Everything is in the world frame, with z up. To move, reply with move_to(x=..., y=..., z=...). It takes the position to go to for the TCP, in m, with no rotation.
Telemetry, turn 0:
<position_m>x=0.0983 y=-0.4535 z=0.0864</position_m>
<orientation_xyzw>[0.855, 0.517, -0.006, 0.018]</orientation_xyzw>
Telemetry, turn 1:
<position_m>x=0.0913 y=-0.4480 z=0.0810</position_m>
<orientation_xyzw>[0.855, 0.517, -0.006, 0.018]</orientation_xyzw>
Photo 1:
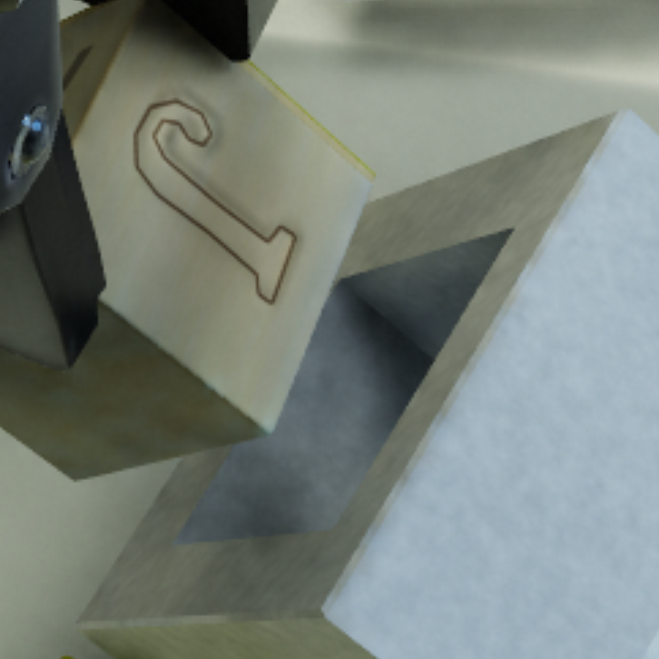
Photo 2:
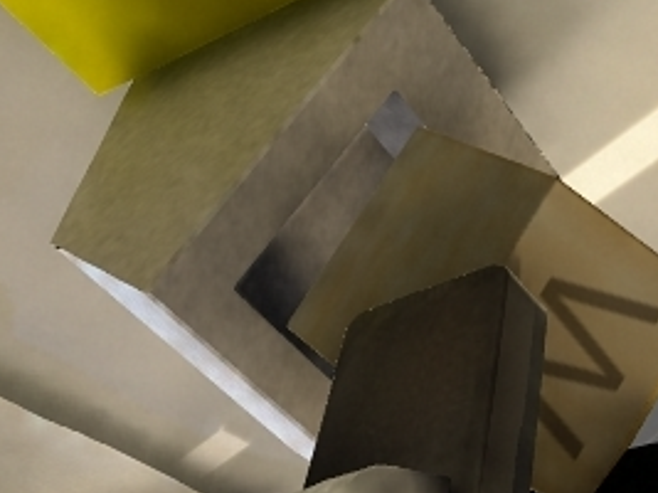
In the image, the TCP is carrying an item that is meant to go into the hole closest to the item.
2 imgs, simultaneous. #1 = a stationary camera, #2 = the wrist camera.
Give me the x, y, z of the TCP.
x=0.0913 y=-0.4480 z=0.0810
